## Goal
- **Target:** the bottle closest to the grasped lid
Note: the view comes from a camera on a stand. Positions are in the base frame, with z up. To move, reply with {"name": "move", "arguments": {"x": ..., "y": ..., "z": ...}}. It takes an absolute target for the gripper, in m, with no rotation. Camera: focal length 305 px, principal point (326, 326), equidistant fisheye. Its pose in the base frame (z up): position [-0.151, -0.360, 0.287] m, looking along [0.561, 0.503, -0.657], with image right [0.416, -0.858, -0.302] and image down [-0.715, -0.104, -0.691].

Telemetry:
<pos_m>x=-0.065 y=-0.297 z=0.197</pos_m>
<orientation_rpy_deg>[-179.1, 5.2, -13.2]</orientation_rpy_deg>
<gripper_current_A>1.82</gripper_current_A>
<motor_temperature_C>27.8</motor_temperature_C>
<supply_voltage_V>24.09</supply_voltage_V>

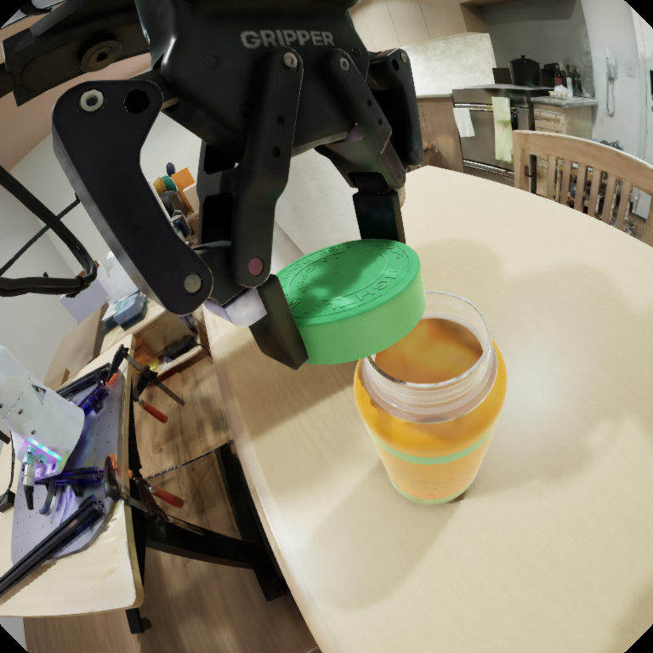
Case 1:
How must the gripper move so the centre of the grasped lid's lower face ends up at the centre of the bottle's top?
{"name": "move", "arguments": {"x": -0.055, "y": -0.329, "z": 0.176}}

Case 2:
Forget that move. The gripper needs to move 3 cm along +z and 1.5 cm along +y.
{"name": "move", "arguments": {"x": -0.065, "y": -0.282, "z": 0.227}}
